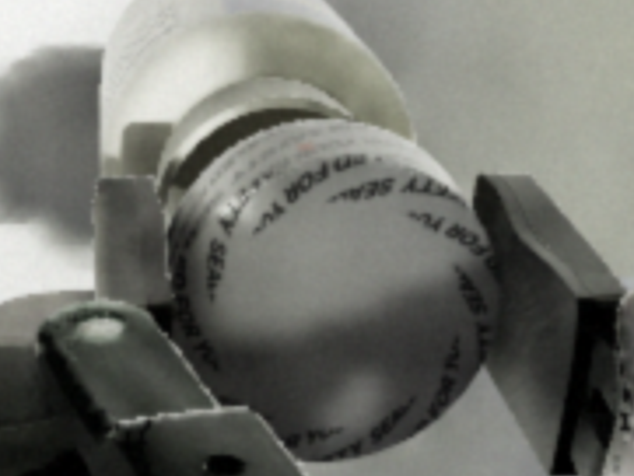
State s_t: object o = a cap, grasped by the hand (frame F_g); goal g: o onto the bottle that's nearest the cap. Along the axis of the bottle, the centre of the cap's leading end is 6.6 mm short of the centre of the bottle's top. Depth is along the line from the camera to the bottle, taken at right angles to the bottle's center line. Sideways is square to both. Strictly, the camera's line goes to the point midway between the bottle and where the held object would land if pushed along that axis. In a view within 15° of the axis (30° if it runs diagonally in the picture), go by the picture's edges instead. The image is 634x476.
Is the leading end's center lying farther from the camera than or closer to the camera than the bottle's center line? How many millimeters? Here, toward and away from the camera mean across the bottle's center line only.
4 mm farther
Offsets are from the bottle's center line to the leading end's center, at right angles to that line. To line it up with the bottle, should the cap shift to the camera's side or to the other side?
the camera's side
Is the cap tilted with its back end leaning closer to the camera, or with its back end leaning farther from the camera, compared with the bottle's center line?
farther
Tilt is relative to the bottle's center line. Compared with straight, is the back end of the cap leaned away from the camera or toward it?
Away from the camera
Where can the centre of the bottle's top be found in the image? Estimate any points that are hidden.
[279, 220]
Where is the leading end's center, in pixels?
[312, 257]
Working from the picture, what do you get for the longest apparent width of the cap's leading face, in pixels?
293
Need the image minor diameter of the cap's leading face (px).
261
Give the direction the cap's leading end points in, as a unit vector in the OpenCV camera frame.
[-0.02, -0.29, 0.96]
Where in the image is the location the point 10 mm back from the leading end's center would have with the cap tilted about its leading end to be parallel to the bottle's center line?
[324, 286]
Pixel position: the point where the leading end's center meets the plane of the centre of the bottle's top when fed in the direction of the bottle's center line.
[305, 240]
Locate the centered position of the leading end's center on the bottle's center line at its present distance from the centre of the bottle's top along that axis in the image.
[285, 237]
